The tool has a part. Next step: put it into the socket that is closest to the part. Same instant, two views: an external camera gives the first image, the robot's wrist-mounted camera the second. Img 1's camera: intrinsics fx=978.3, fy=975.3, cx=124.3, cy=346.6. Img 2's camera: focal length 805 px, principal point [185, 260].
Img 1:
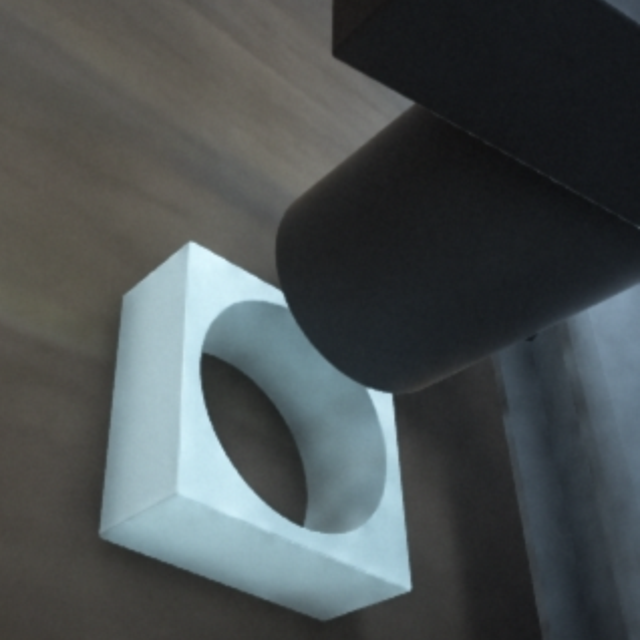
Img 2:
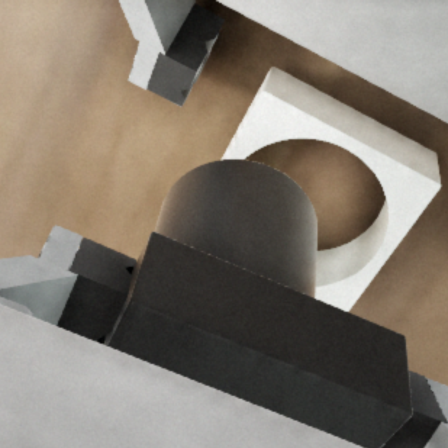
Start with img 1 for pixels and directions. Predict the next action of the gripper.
Swing the part's back end 9° away from the camera, pivoting on its leading end. Shift the part 11.3 mm down in the image and 9.2 mm toward the camera. Then guide it straight in.

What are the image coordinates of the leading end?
[365, 289]

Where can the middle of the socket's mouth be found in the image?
[298, 411]

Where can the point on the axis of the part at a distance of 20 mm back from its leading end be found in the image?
[460, 228]

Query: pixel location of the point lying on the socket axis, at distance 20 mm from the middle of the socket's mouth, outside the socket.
[393, 358]

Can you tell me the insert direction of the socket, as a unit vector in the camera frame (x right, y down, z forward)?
[-0.58, 0.44, 0.69]

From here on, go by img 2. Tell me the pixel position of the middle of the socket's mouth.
[302, 216]

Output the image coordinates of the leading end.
[237, 225]

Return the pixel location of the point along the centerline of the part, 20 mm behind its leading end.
[228, 281]

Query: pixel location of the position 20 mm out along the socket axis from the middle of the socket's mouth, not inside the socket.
[295, 256]

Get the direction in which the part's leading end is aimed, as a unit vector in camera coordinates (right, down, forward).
[0.15, -0.62, 0.77]

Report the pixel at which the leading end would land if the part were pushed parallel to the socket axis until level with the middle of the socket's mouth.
[248, 193]

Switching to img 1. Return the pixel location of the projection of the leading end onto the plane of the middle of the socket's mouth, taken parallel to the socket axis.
[290, 336]

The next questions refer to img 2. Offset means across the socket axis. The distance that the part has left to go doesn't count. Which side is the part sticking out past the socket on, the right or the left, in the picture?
left

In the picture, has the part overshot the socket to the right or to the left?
It has overshot to the left.
